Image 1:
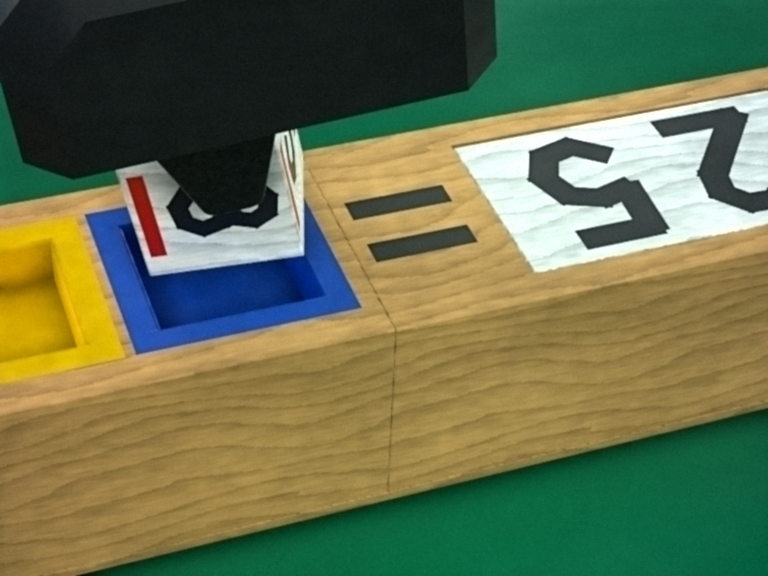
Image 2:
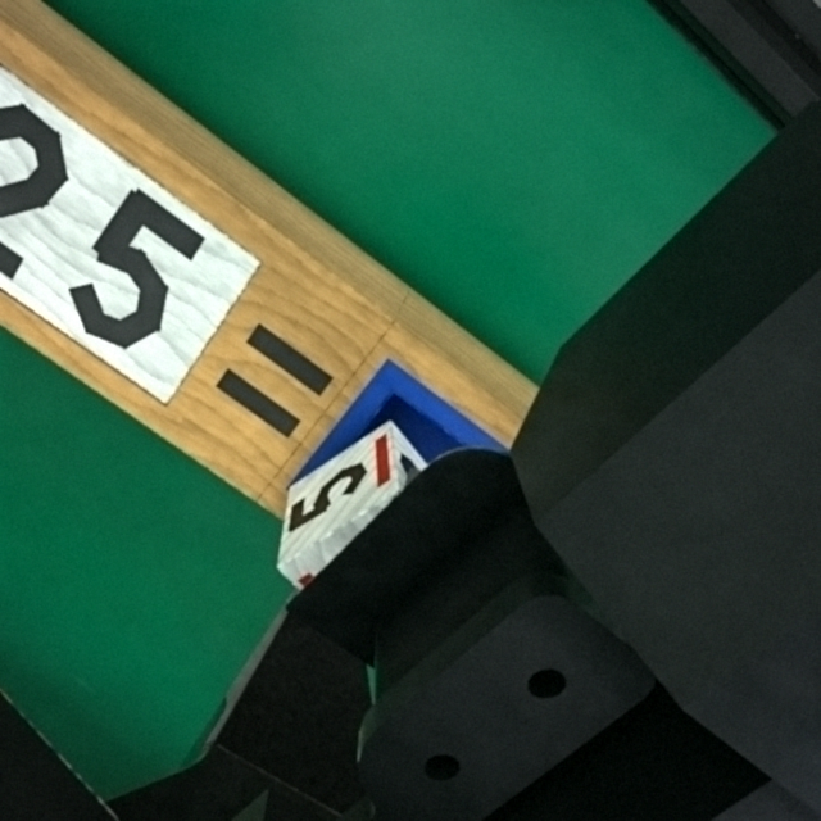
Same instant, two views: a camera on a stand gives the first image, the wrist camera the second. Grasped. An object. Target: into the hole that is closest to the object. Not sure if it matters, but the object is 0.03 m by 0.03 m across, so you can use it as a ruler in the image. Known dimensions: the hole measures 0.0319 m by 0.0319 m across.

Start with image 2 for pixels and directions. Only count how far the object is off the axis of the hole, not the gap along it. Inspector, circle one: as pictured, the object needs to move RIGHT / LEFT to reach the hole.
Right
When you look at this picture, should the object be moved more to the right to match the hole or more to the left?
right
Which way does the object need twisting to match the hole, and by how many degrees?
Counterclockwise, 18°
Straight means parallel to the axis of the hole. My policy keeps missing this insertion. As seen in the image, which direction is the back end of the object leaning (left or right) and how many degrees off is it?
Right, 10 degrees
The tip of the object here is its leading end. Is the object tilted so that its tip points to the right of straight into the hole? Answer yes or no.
no
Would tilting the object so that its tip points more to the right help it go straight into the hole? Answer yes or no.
yes
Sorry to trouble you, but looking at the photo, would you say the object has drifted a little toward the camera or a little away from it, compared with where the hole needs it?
away
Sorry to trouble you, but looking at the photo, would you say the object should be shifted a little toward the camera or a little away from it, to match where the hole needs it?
toward
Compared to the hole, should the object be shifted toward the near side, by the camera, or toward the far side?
Toward the near side, 4.0 mm.
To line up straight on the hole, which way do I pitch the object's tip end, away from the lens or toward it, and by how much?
Away from the lens, 4°
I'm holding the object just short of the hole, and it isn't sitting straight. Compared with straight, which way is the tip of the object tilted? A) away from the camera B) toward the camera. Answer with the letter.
B
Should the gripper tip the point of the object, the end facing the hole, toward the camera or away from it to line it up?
Away from it
